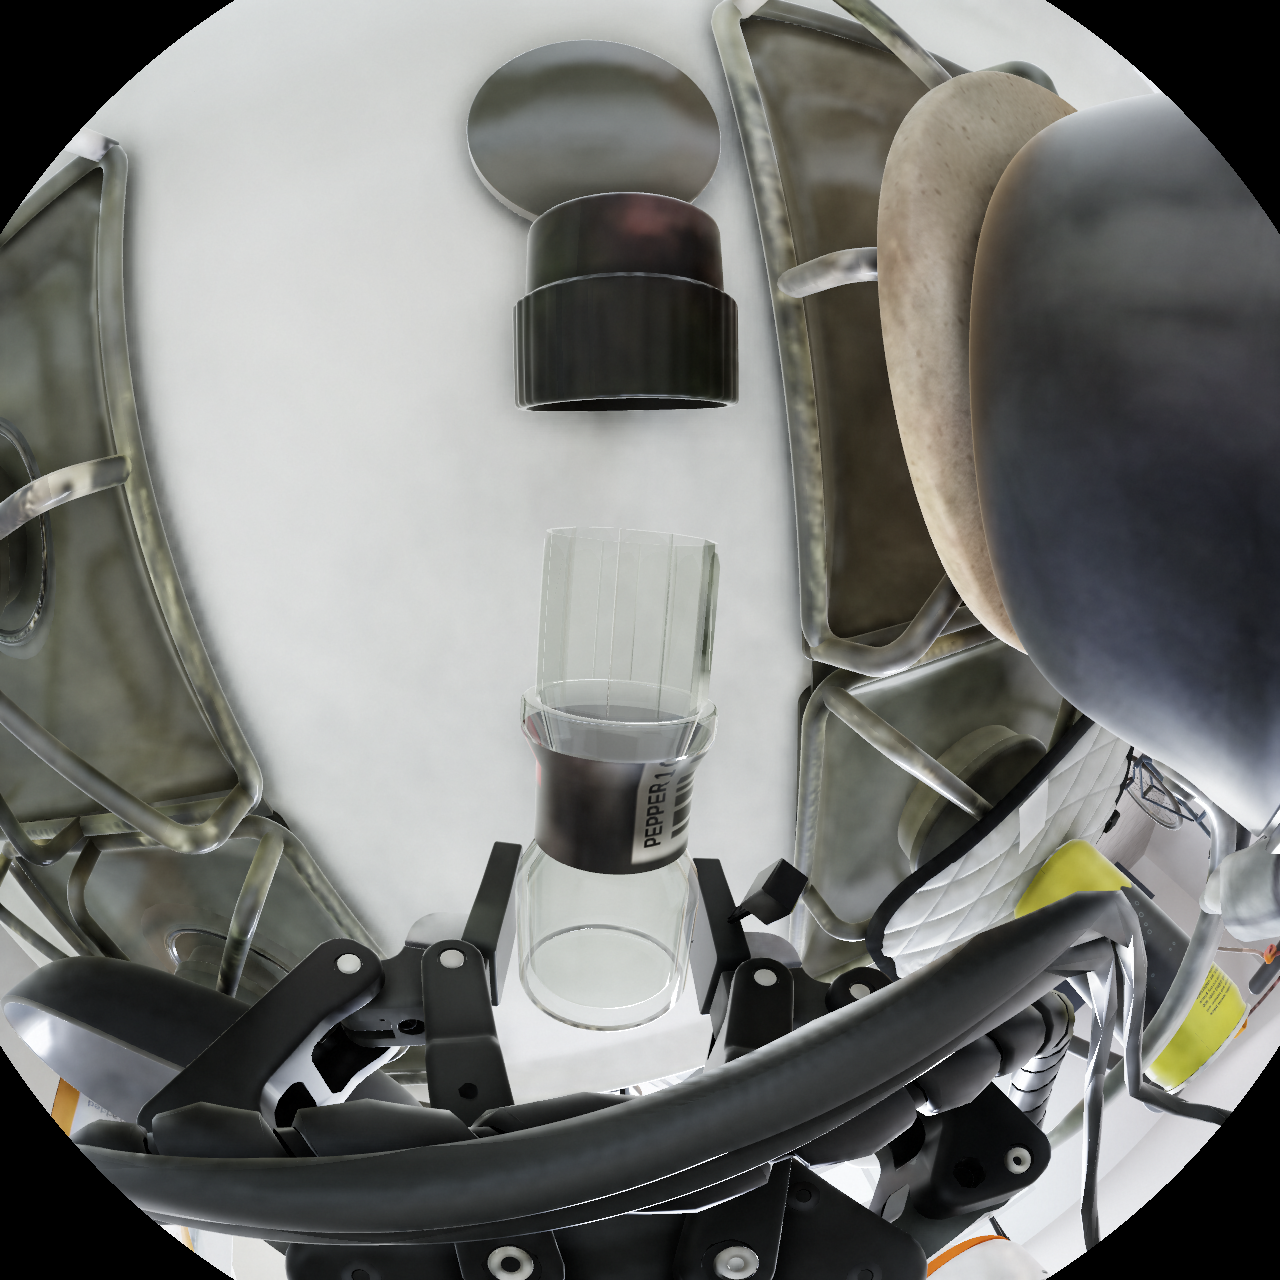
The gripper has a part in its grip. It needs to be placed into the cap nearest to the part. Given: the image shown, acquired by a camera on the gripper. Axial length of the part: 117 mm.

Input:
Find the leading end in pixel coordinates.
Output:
(632, 536)
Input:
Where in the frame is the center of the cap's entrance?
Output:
(626, 404)
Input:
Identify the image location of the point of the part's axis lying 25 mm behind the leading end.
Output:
(623, 653)
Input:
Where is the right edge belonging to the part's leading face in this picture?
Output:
(718, 543)
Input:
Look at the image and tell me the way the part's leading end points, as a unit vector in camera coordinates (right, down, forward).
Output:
[0.08, -0.99, -0.12]
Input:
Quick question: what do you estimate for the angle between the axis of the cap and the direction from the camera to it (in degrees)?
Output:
87
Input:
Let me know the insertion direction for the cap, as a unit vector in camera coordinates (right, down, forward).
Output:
[-0.01, -0.92, -0.38]
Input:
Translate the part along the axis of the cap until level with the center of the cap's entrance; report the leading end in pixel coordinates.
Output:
(629, 406)
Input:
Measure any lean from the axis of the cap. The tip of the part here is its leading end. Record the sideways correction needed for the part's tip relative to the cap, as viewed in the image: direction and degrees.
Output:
Left, 5°
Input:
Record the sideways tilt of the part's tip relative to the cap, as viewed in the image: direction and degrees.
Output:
Right, 5°
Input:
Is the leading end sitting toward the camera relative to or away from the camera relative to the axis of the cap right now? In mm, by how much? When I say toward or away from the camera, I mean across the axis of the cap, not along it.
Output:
Unclear from this view: somewhere between 2.0 mm toward and 13.0 mm away. I'd look again from closer, or from another side.
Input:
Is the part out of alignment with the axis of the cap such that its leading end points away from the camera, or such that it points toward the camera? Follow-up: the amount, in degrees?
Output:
15 deg away
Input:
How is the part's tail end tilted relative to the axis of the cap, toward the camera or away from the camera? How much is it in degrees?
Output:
15 deg toward
